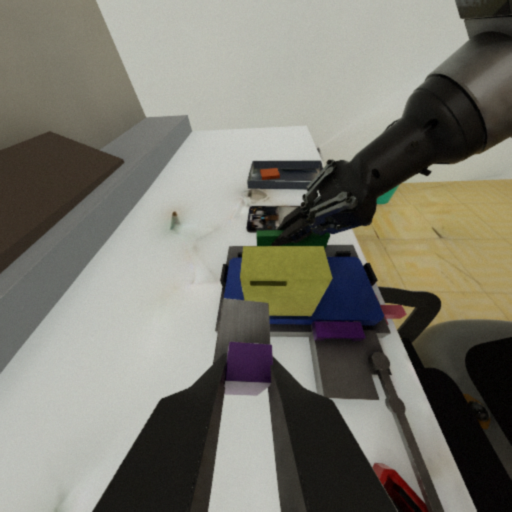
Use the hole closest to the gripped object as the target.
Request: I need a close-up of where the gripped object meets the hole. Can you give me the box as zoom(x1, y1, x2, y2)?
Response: zoom(100, 180, 350, 430)
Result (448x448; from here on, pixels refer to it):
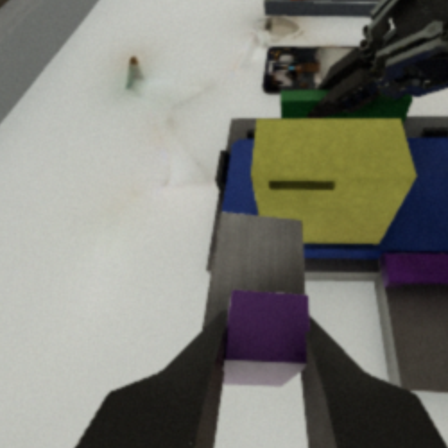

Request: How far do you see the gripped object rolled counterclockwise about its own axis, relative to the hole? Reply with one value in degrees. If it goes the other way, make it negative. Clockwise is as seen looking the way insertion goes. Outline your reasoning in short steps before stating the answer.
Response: Across its leading end, its midline runs from (220,215) to (300,223)
Matched to the hole, that would run from (220,219) to (301,219)
So it's rolled about 12° clockwise
Answer: -12

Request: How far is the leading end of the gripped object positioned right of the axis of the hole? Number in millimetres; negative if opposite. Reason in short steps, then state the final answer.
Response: Leading end at (261,219), hole at (301,185)
Gap along the axis ≈ 24.9 mm
Pushed straight in, it lands at (265,158)
Its miss has a component of 37.0 px left
Scale that way ≈ 2.44 px/mm
Offset = 37.0 / 2.44 = 15.2 mm
Answer: -15.2

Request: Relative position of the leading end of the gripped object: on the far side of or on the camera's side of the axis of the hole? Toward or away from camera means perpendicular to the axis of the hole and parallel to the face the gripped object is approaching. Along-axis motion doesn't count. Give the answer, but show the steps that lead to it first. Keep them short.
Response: Leading end at (261,219), hole at (301,185)
Gap along the axis ≈ 24.9 mm
Pushed straight in, it lands at (265,158)
Its miss has a component of 25.8 px towards the camera
Scale that way ≈ 1.32 px/mm
Offset = 25.8 / 1.32 = 19.5 mm
Answer: camera's side

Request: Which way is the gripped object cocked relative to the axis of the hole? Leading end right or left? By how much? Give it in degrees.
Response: left, 1°

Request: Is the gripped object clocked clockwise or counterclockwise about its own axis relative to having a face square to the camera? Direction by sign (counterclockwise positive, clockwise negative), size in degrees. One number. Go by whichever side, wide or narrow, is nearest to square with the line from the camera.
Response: -6

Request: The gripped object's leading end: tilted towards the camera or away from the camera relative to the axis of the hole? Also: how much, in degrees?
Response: away, 6°

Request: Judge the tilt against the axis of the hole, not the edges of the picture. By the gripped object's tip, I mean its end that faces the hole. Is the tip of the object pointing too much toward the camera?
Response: No
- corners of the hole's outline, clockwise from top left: (268,180), (336,181), (334,189), (269,189)
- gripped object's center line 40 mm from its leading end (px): (253,363)
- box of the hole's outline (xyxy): [268, 180, 336, 189]
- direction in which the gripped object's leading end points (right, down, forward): [0.01, -0.71, 0.70]
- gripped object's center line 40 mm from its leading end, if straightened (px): (250,365)
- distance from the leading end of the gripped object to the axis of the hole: 24.8 mm
